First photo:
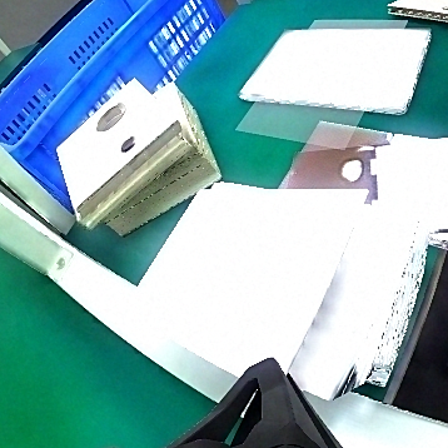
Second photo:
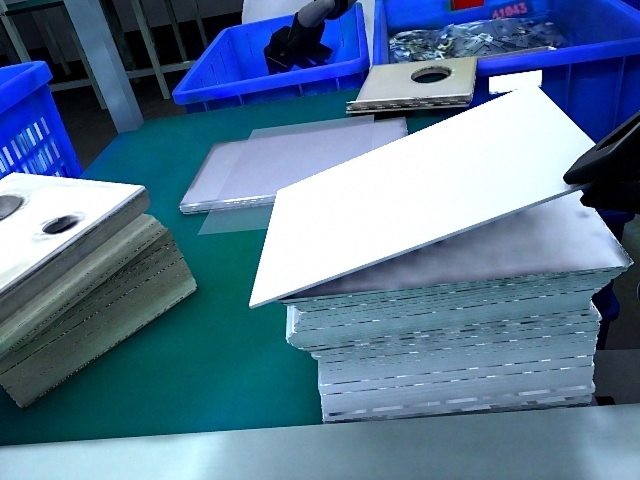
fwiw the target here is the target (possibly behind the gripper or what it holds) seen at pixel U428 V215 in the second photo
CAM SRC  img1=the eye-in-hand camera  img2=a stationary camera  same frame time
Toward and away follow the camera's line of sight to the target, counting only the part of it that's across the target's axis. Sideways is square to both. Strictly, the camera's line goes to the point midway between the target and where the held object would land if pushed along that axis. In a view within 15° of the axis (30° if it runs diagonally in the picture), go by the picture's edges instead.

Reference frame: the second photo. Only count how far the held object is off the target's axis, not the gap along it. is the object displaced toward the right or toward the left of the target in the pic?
toward the left
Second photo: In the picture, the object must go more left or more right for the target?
More right
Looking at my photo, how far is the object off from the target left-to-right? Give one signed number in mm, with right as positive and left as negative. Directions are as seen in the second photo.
-9 mm
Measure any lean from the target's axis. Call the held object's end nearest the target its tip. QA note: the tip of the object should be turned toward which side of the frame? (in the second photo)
Left
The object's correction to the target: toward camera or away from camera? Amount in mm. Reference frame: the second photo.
Away from camera, 10 mm.
